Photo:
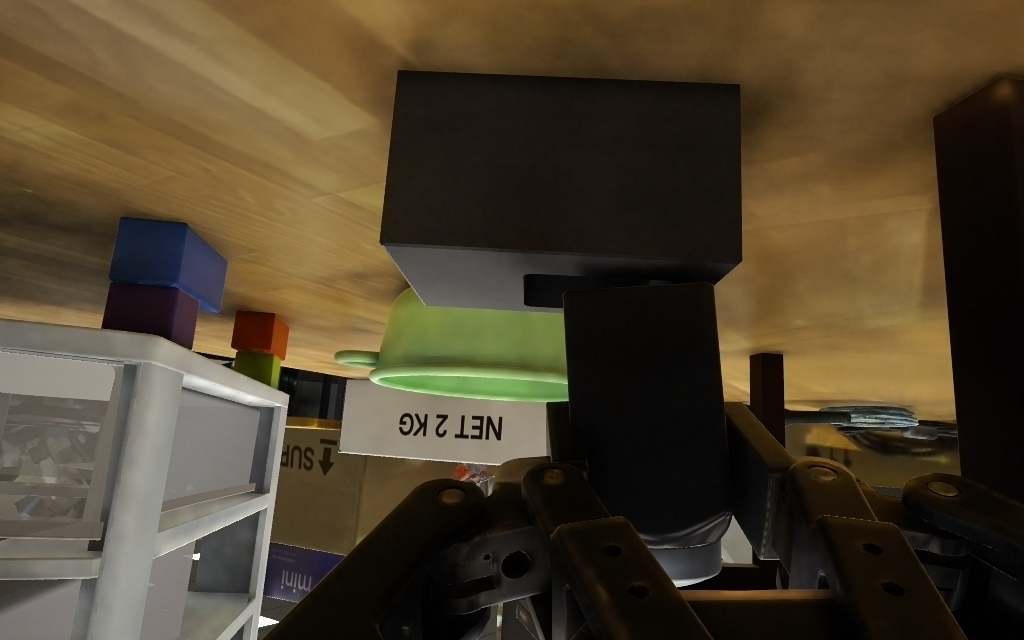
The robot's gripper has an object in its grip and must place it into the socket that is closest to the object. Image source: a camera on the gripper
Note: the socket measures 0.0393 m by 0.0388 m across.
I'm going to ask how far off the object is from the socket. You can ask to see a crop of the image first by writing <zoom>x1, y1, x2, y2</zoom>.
<zoom>360, 50, 930, 620</zoom>
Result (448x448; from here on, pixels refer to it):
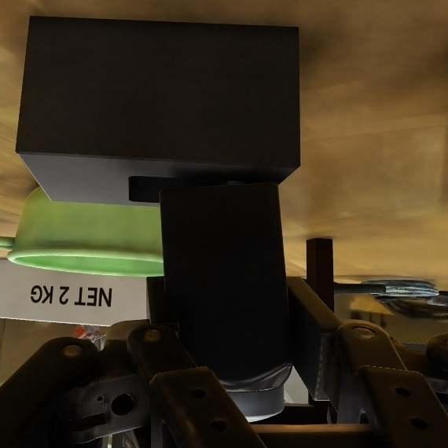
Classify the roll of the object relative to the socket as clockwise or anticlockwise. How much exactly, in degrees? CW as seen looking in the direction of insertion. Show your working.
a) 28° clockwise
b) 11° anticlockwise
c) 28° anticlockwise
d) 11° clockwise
Across its leading end, its midline runs from (164, 198) to (273, 192)
Matched to the socket, that would run from (164, 196) to (271, 194)
So it's rolled about 11° anticlockwise
So: b
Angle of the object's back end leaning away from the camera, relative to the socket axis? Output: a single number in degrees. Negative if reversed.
+4
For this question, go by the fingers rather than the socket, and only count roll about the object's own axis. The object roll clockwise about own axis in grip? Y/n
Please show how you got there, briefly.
Across its leading end, its midline runs from (164, 198) to (273, 192)
Square in the fingers, that would run from (164, 196) to (271, 194)
So it's rolled about 11° anticlockwise
So: No
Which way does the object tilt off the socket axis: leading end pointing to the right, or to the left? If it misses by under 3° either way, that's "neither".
Left
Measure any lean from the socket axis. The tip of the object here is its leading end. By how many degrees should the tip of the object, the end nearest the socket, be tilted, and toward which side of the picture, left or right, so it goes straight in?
4° to the right
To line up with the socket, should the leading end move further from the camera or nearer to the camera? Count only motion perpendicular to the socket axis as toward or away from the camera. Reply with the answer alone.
Further
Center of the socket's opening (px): (182, 192)
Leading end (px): (218, 195)
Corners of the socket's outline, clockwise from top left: (128, 175), (248, 181), (226, 206), (128, 201)
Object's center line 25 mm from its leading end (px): (221, 270)
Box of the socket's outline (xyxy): [128, 175, 248, 206]
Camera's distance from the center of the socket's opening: 18.3 cm
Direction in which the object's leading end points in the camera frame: [-0.02, -0.99, 0.14]
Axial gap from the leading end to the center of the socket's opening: 4.2 mm
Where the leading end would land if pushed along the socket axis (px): (218, 183)
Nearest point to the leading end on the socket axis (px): (181, 203)
